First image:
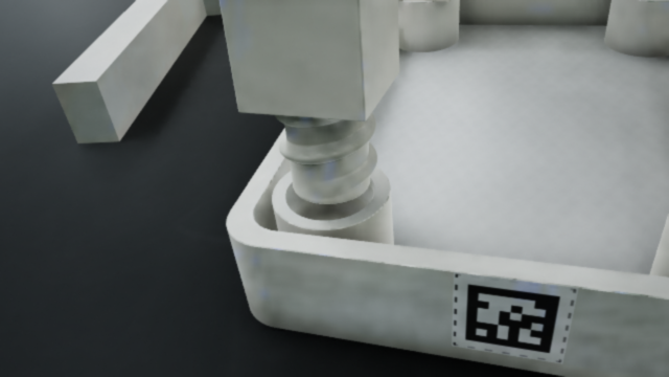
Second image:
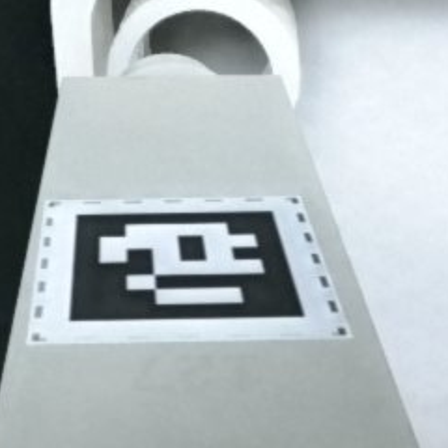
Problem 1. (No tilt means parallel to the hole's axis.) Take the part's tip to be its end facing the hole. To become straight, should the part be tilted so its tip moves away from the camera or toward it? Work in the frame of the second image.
It should be tilted so its tip moves toward the camera.

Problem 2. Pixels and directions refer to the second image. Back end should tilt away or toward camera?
away

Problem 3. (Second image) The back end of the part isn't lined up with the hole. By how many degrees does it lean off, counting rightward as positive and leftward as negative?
+6°

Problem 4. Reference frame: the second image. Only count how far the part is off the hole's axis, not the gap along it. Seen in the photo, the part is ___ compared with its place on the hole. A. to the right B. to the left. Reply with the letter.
B

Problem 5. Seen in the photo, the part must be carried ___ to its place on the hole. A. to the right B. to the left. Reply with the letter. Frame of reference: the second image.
A

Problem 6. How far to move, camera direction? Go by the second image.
3.9 mm toward the camera.
